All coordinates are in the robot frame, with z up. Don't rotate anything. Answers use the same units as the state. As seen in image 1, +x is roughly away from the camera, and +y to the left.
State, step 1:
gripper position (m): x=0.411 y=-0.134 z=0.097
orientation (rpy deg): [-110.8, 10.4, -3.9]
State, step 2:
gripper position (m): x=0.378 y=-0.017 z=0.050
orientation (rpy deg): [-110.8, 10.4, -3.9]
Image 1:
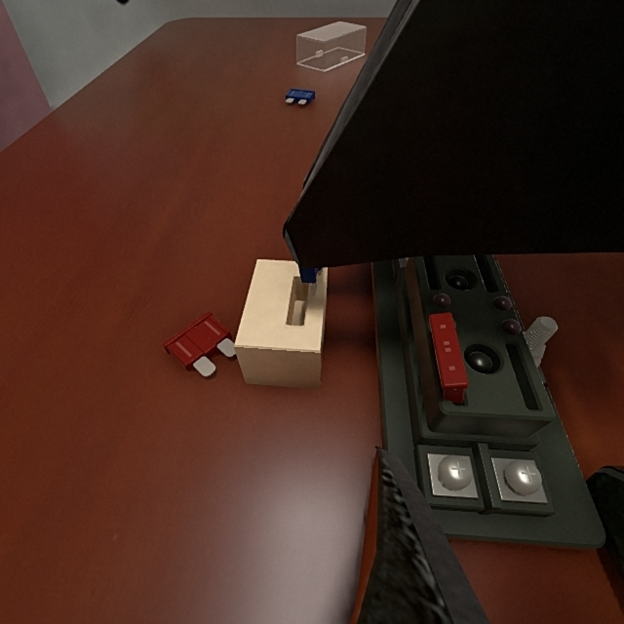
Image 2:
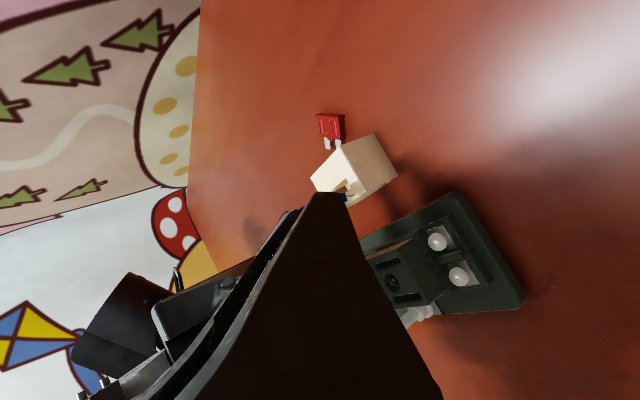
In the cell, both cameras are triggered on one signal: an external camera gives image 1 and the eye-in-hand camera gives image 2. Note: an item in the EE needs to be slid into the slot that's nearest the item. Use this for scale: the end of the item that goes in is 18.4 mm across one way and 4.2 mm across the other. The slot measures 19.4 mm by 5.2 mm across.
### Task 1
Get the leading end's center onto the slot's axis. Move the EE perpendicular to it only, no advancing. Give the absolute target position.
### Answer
x=0.373 y=-0.011 z=0.050
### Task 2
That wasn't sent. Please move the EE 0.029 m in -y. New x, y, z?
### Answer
x=0.378 y=-0.046 z=0.050
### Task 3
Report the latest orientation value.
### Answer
[-110.8, 10.4, -3.9]
